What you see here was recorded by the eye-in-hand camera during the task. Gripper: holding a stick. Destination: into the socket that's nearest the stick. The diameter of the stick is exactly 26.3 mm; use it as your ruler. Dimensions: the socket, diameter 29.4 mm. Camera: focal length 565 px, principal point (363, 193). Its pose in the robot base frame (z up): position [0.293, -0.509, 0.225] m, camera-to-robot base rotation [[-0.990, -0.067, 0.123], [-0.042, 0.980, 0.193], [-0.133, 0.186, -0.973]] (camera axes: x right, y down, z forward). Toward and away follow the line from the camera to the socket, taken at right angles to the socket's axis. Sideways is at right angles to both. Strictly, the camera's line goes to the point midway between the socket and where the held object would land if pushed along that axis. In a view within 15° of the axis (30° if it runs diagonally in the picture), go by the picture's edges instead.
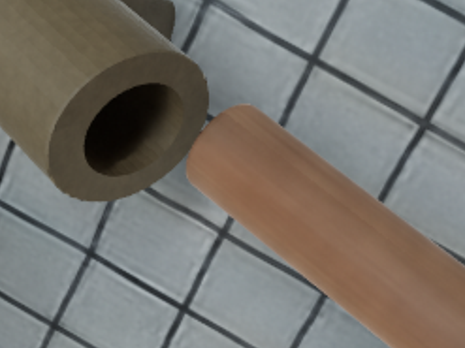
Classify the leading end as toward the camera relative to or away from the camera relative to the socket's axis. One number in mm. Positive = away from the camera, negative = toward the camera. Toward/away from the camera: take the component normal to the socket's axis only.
4
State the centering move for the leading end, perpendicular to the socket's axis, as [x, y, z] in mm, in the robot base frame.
[7.6, 7.0, 8.0]
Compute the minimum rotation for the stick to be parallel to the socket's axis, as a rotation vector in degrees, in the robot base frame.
[4, 7, 0]
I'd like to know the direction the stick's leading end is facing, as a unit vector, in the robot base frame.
[0.84, -0.51, -0.19]
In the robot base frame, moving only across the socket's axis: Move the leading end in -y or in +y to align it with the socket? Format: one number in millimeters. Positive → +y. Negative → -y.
7
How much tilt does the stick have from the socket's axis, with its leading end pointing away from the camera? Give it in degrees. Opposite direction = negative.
-8
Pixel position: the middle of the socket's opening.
(137, 131)
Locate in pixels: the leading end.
(219, 141)
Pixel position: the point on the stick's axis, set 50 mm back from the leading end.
(367, 258)
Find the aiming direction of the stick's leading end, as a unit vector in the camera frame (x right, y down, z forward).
[-0.78, -0.60, 0.19]
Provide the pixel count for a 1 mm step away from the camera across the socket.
2.6
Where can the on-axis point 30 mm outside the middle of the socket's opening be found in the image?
(210, 199)
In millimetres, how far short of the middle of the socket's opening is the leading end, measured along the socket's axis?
18 mm
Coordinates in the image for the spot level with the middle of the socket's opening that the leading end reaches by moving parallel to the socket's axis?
(177, 104)
